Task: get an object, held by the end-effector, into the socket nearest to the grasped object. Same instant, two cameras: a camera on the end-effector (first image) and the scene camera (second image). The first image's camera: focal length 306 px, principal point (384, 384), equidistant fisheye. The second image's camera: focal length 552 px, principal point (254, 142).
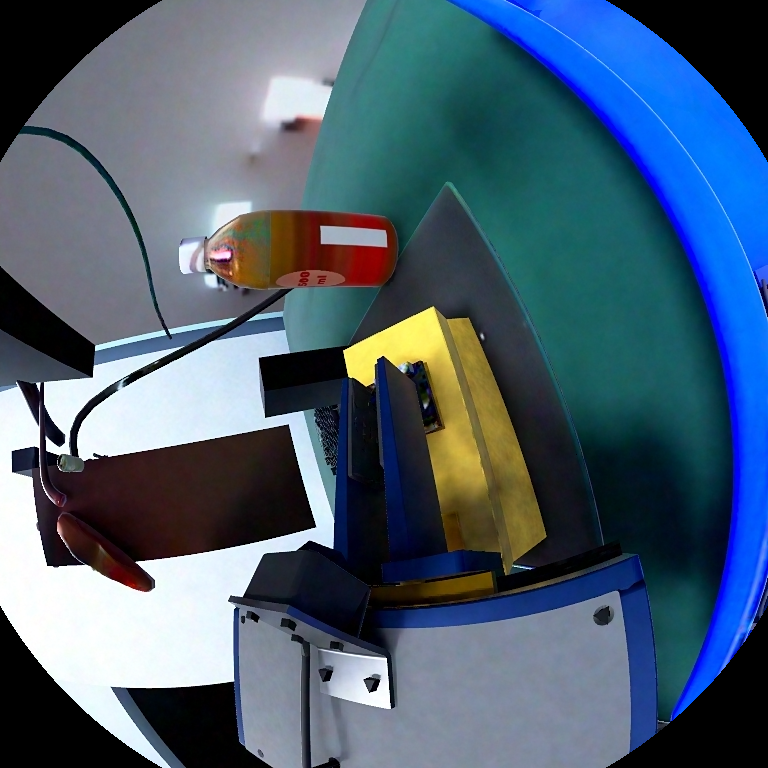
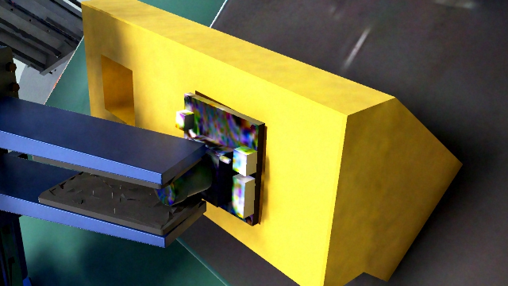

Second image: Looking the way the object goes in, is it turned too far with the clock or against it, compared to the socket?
Against it

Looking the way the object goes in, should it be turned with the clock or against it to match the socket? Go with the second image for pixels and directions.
With it

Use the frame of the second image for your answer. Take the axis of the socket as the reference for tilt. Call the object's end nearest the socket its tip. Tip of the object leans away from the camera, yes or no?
Yes

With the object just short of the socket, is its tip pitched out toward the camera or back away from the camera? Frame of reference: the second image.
Back away from the camera
